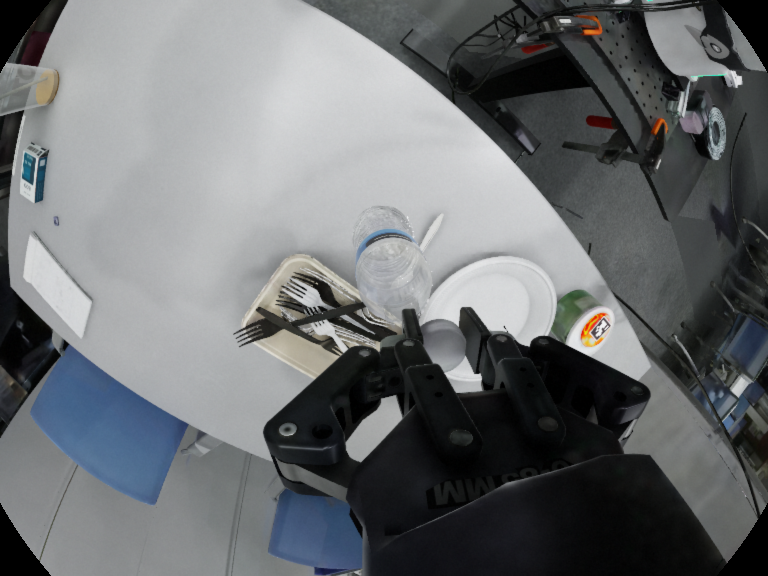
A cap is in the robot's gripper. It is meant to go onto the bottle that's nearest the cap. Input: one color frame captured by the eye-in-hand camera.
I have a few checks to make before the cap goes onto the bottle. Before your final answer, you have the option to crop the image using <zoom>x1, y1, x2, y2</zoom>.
<zoom>360, 230, 500, 370</zoom>
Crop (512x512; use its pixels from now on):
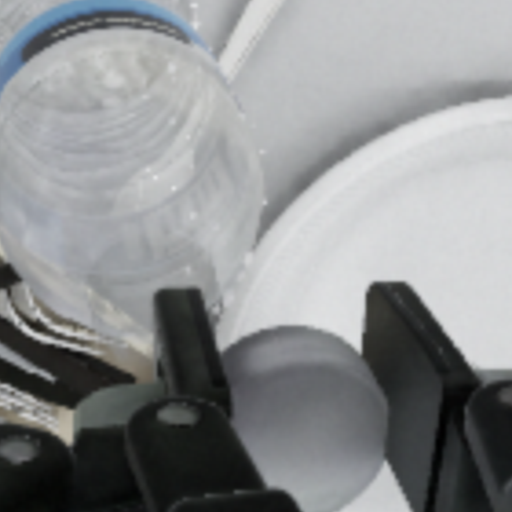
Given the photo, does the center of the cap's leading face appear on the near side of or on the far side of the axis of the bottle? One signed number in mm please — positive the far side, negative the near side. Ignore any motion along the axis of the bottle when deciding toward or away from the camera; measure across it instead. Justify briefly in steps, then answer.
Leading end at (281, 406), bottle at (157, 314)
Gap along the axis ≈ 35.8 mm
Pushed straight on, it lands at (235, 286)
Its miss has a component of 2.6 px to the near side
Scale that way ≈ 4.56 px/mm
Offset = 2.6 / 4.56 = 0.6 mm
Answer: -0.6
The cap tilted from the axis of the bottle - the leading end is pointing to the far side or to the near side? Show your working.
Leading end at (281, 406)
10 mm back along its center line: (294, 441)
If it were straight, that would be at (296, 447)
The difference has a component of 6.3 px to the near side
At about 4.95 px/mm, that's 6.3 / 4.95 = 1.3 mm
Its rear end leans asin(1.3 / 10) = 7° that way, so its leading end points to the far side
Answer: Far side
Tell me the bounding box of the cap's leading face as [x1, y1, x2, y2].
[187, 321, 372, 485]
